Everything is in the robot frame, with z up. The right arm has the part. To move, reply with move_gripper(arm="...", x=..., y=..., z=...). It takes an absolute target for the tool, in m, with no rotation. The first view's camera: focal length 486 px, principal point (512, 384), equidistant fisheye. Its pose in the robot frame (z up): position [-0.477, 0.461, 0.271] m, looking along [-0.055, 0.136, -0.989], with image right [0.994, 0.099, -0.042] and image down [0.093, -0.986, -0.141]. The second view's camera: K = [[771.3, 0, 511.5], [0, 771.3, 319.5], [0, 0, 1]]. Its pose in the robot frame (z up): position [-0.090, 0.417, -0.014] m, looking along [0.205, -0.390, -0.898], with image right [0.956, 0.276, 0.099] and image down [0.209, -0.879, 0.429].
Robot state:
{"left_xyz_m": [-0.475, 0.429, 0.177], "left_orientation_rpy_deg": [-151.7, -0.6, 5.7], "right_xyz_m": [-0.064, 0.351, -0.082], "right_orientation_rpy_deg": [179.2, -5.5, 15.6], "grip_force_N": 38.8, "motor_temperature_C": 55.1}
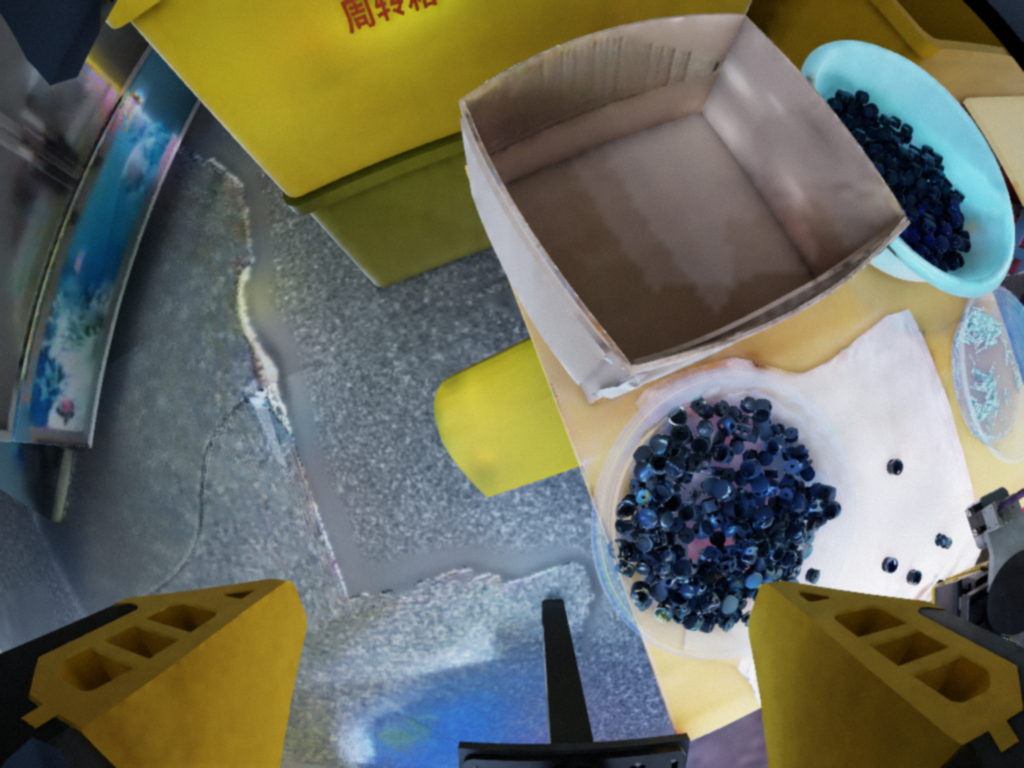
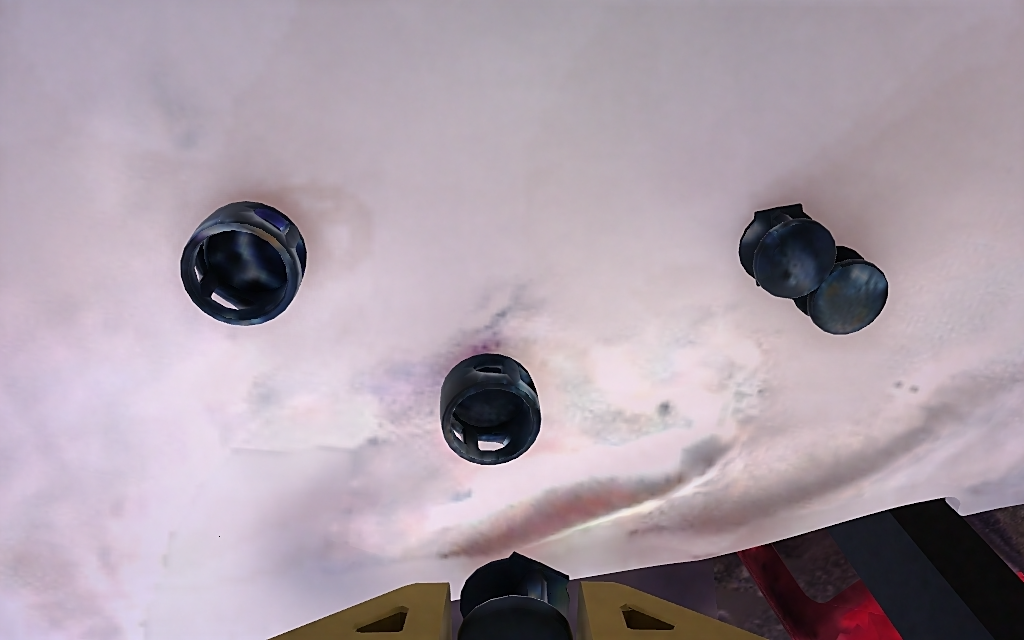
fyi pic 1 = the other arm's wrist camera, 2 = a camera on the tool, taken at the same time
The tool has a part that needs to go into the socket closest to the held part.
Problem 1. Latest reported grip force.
38.8 N

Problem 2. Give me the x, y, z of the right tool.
[-0.064, 0.351, -0.082]

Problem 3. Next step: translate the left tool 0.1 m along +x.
move_gripper(arm="left", x=-0.375, y=0.429, z=0.177)
